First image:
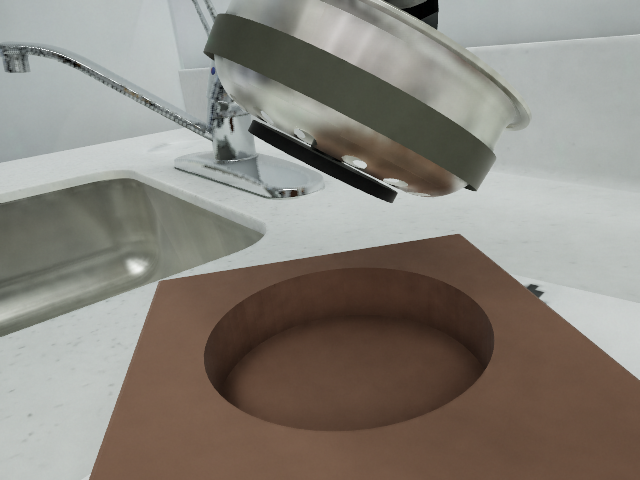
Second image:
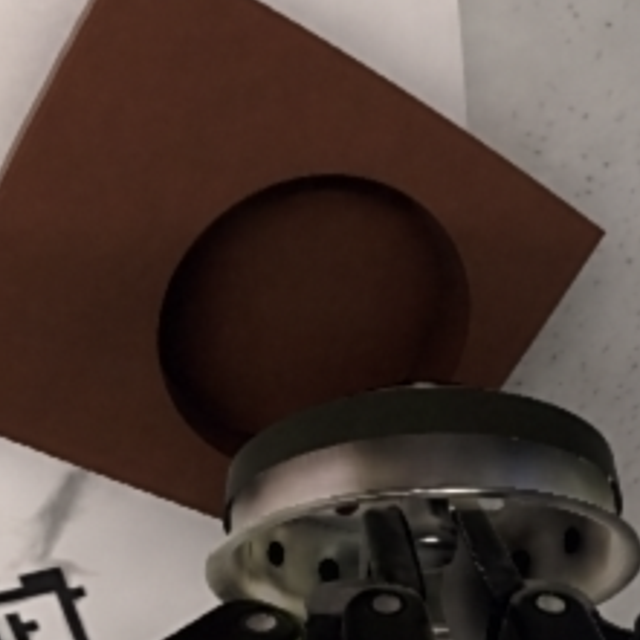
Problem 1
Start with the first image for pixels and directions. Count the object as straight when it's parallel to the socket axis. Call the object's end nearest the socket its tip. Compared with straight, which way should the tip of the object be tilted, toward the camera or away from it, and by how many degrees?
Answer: Away from the camera, 10.4°

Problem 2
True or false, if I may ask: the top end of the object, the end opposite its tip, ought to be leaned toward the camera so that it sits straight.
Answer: True

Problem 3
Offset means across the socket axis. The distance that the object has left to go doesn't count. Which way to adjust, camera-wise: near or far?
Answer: Near.

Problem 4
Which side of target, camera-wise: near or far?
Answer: Far.

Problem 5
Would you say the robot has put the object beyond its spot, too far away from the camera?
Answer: Yes

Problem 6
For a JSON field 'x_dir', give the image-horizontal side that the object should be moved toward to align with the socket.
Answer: right

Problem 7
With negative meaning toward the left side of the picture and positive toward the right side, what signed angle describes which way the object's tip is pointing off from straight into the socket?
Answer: -32.4°

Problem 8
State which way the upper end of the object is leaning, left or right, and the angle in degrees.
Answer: Right, 32.4 degrees
